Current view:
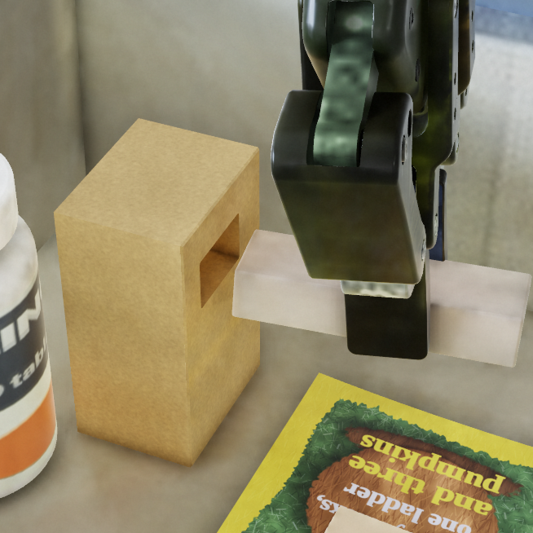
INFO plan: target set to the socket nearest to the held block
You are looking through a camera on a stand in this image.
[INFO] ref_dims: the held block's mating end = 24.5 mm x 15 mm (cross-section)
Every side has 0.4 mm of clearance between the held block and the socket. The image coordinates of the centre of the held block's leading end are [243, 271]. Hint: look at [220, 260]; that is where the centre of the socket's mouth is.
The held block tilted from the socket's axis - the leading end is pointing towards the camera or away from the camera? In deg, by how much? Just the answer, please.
10 degrees towards
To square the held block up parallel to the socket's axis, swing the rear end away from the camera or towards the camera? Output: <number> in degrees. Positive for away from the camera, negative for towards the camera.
-10
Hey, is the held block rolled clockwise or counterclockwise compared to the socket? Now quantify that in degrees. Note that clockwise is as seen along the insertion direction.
8 degrees clockwise
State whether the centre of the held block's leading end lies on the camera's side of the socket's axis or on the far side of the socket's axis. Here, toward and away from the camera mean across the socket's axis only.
Far side
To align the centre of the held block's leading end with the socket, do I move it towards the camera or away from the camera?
Towards
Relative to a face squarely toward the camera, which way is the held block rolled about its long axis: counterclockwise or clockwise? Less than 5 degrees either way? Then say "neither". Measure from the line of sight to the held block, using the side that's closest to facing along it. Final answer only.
Counterclockwise
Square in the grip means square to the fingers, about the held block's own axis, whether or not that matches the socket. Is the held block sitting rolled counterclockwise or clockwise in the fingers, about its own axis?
Clockwise
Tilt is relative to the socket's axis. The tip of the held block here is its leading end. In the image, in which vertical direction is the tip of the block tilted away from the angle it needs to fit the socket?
Down
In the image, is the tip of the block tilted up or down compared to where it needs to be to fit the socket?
down
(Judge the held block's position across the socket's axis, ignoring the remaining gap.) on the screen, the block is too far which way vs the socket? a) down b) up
a
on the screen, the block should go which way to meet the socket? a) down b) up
b
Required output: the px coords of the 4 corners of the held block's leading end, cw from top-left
[255, 227], [251, 273], [231, 317], [234, 270]
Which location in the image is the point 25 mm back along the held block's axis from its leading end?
[332, 287]
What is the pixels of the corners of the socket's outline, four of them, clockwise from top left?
[238, 211], [239, 257], [201, 309], [199, 263]
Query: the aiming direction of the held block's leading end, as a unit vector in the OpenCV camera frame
[-0.97, -0.18, 0.17]
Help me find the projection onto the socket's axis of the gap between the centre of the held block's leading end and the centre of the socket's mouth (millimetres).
6.9
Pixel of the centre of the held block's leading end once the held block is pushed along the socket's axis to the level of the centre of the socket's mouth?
[220, 265]
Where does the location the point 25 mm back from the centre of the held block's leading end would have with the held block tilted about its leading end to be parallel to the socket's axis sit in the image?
[327, 294]
